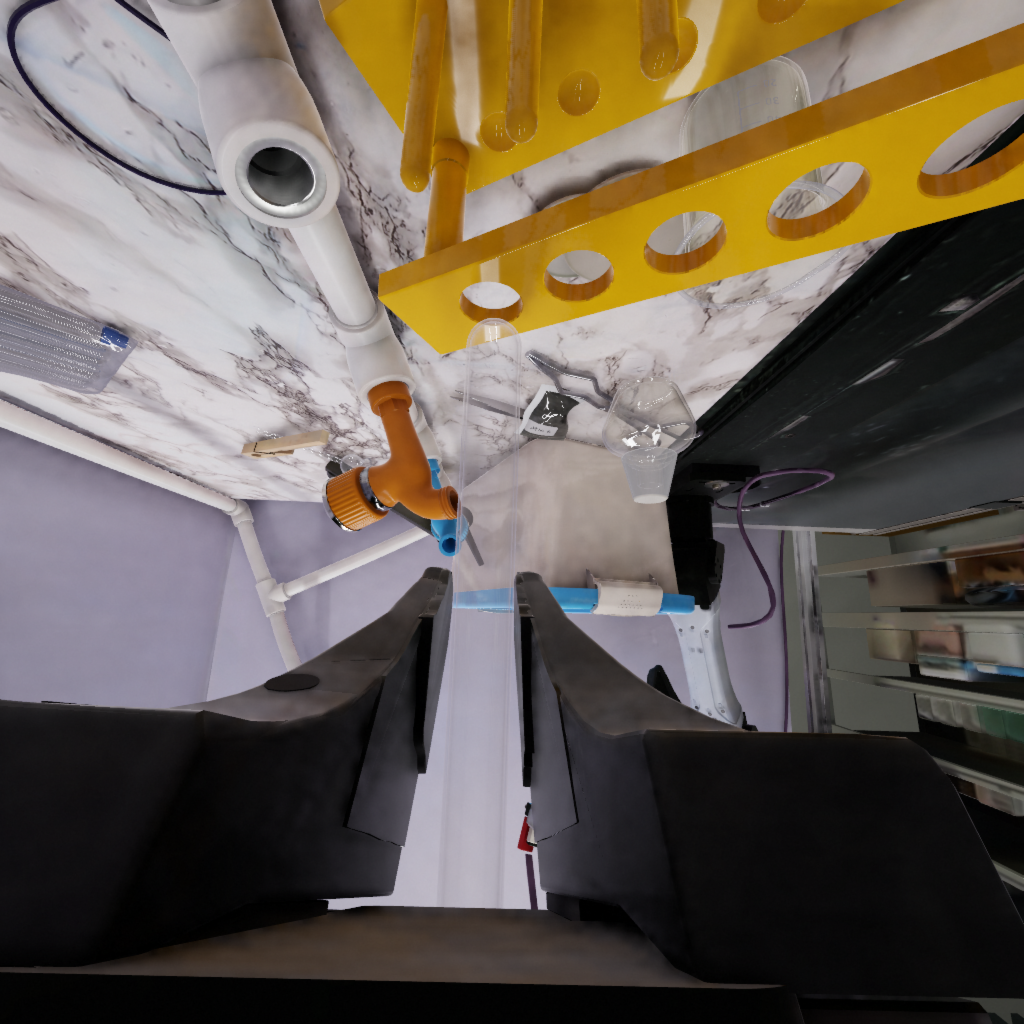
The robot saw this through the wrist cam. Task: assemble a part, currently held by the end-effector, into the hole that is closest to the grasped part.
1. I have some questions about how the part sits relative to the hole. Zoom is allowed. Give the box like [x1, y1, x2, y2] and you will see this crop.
[370, 220, 670, 520]
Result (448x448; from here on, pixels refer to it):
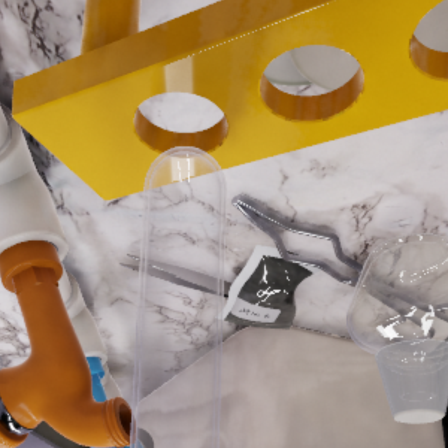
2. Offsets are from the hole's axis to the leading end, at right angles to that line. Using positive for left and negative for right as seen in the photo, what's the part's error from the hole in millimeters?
-2 mm
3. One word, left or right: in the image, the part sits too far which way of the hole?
right
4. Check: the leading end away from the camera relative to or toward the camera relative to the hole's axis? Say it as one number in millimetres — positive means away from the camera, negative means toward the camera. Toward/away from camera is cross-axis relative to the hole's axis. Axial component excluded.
+3
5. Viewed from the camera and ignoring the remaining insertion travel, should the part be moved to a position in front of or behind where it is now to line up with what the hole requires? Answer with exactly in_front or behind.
in_front
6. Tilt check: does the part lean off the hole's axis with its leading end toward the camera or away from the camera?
toward
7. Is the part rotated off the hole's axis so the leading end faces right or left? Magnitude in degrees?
0°
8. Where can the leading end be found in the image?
(187, 153)
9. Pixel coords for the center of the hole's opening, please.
(180, 127)
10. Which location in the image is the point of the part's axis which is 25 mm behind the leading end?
(183, 252)
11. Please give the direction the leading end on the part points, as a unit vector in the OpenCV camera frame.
[0.03, -0.99, 0.16]
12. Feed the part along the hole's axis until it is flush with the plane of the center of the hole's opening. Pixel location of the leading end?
(188, 135)
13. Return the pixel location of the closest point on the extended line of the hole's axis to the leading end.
(179, 144)
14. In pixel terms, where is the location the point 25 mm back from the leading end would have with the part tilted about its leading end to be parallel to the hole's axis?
(182, 248)
